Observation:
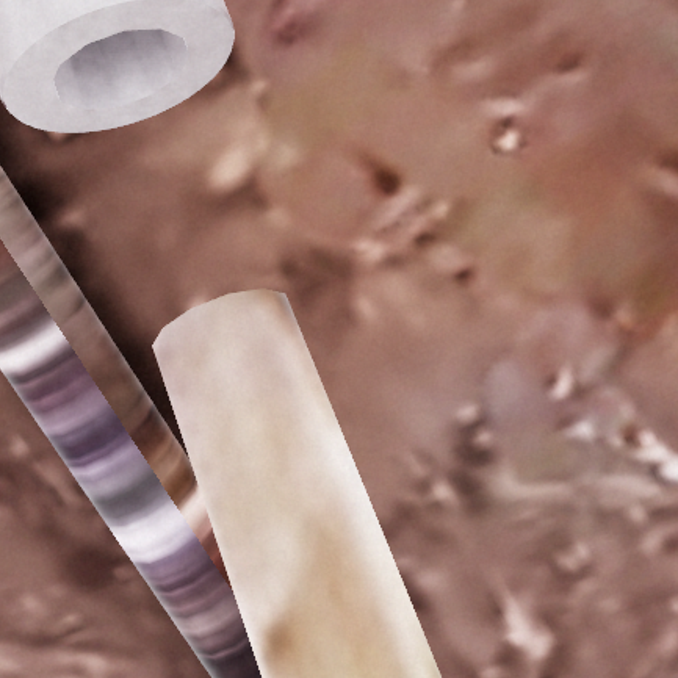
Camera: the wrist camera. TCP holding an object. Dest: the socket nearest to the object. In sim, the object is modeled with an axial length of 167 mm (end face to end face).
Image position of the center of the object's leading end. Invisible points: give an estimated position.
(222, 325)
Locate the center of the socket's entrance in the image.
(121, 71)
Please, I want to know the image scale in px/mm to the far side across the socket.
3.6
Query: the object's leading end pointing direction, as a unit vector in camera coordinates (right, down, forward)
[-0.35, -0.83, 0.44]
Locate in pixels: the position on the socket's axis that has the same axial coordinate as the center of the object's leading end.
(211, 325)
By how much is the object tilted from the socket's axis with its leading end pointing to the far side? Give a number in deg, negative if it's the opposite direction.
8
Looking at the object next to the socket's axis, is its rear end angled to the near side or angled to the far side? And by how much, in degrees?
Near side, 8 degrees
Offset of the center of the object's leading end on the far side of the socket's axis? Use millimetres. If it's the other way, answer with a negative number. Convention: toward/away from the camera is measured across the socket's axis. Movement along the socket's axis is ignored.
2
